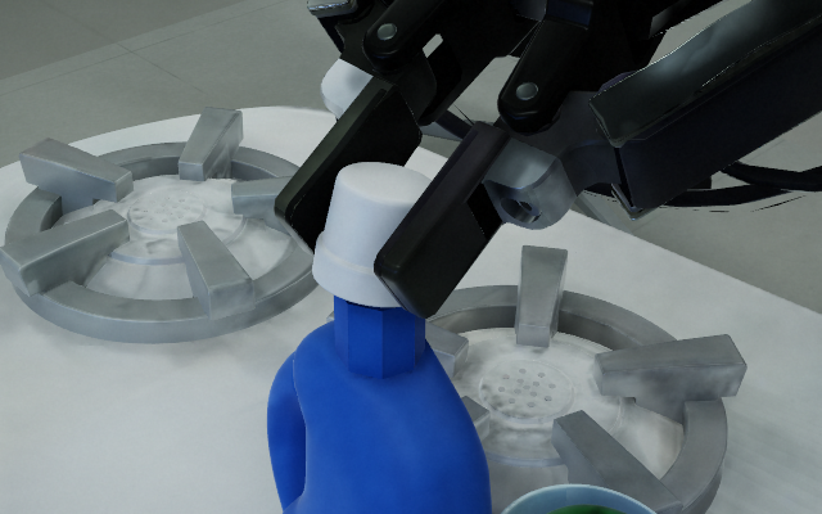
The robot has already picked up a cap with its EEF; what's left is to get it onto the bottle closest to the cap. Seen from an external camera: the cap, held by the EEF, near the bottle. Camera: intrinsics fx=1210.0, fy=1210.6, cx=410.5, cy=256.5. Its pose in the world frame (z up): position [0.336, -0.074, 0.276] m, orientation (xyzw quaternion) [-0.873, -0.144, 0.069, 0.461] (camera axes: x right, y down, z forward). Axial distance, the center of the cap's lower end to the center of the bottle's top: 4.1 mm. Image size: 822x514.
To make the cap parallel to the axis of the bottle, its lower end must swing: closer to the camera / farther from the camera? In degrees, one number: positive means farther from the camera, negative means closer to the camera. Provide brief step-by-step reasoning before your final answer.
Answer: If it were straight, the cap would be seen about 54° from end-on
It's seen about 64° from end-on
Its back end leans 64 - 54 = 10° farther from the camera, so its lower end points closer to the camera
Answer: 10
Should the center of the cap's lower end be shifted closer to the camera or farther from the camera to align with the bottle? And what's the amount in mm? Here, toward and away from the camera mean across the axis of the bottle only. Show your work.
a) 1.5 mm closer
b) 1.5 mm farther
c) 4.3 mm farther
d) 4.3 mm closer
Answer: Lower end at (370, 279), bottle at (380, 283)
Gap along the axis ≈ 4.1 mm
Pushed straight on, it lands at (371, 294)
Its miss has a component of 11.7 px closer to the camera
Scale that way ≈ 2.72 px/mm
Offset = 11.7 / 2.72 = 4.3 mm
Answer: c
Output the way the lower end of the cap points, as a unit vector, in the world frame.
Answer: [-0.10, -0.21, -0.97]
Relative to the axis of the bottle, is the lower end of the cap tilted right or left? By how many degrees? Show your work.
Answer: Lower end at (370, 279)
20 mm back along its center line: (386, 193)
If it were straight, that would be at (370, 199)
The difference has a component of 16.4 px right
At about 4.88 px/mm, that's 16.4 / 4.88 = 3.4 mm
Its back end leans asin(3.4 / 20) = 10° that way, so its lower end points left
Answer: left, 10 degrees
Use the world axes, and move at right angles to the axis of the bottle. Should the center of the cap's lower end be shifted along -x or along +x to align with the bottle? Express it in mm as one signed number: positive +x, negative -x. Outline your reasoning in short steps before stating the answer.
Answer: Move right ≈ 2.0 mm, along [0.94, 0.34, 0.00]
Move farther from the camera ≈ 4.3 mm, along [-0.34, 0.94, 0.00]
x: 2.0 × 0.94 + 4.3 × -0.34 = 0.4 mm
Answer: 0.4
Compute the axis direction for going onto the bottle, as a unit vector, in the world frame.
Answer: [0.00, 0.00, -1.00]
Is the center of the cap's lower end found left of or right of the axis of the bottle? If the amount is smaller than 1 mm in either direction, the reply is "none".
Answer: left
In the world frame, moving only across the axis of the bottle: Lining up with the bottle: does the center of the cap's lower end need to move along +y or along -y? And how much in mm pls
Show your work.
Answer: Move right ≈ 2.0 mm, along [0.94, 0.34, 0.00]
Move farther from the camera ≈ 4.3 mm, along [-0.34, 0.94, 0.00]
y: 2.0 × 0.34 + 4.3 × 0.94 = 4.7 mm
Answer: +y, 4.7 mm
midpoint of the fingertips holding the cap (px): (349, 267)
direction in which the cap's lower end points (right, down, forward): [-0.18, 0.89, 0.42]
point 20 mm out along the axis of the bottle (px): (379, 205)
